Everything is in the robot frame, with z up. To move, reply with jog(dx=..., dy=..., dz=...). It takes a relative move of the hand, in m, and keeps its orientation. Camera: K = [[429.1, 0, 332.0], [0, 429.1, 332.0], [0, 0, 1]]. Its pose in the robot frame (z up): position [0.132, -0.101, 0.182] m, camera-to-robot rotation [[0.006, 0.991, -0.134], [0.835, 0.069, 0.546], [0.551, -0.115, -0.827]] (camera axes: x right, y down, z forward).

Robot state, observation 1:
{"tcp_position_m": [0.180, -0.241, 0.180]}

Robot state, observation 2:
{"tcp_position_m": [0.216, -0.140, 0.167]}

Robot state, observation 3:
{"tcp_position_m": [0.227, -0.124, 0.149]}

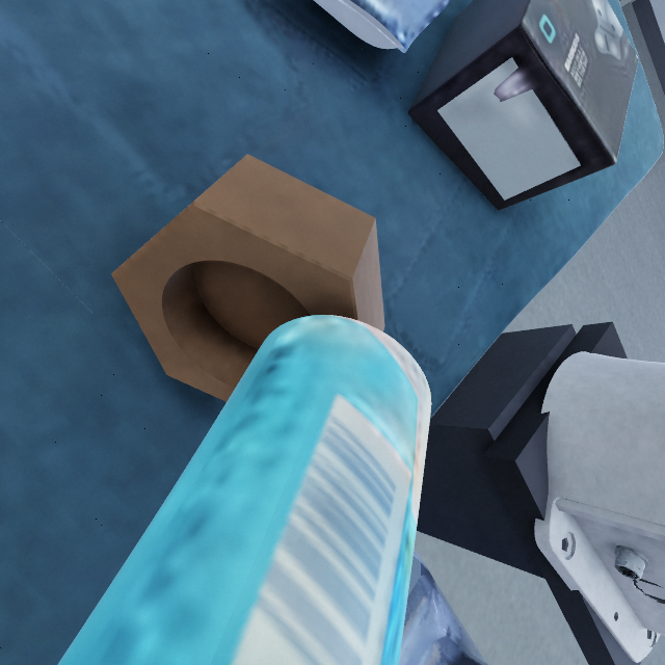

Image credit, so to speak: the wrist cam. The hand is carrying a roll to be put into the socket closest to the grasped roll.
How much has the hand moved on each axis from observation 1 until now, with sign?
[0.047, 0.117, -0.031]
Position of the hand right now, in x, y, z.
[0.227, -0.124, 0.149]
